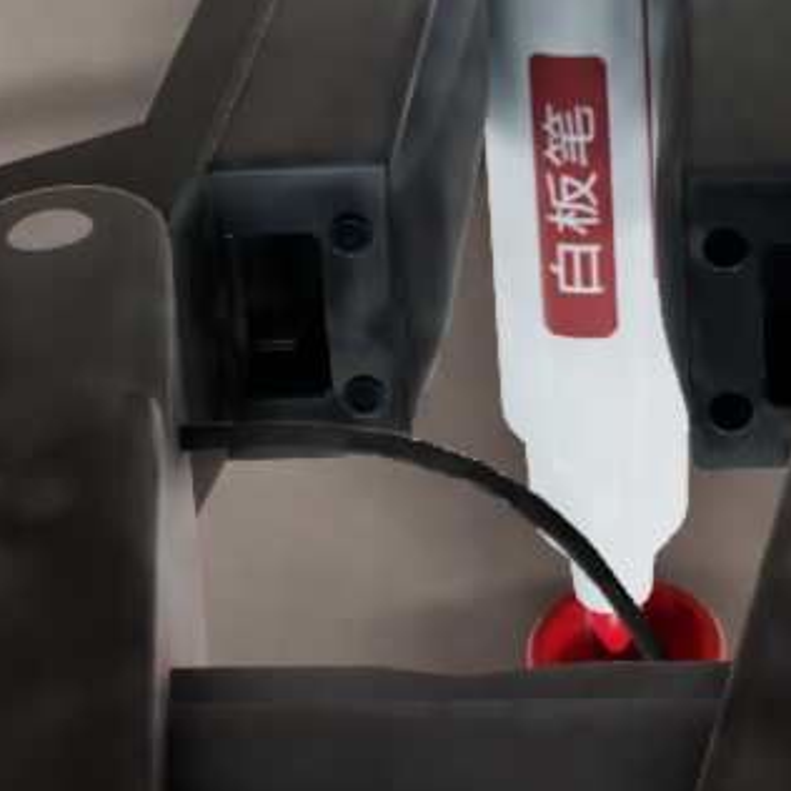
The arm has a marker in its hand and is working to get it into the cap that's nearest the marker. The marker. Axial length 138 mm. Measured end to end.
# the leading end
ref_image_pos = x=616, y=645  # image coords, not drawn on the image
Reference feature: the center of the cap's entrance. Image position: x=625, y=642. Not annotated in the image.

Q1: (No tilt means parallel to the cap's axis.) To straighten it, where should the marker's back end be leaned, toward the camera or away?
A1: It should be leaned away from the camera.

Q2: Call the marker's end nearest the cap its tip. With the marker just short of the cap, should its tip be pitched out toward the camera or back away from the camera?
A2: Out toward the camera

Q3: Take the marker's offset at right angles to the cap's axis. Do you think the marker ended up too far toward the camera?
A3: Yes

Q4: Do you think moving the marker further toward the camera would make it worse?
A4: Yes
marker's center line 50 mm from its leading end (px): x=590, y=117
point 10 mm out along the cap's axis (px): x=622, y=542
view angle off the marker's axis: 48.3°
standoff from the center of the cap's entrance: 1.4 mm
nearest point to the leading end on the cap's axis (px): x=625, y=629
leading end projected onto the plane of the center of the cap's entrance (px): x=616, y=658
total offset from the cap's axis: 2.0 mm
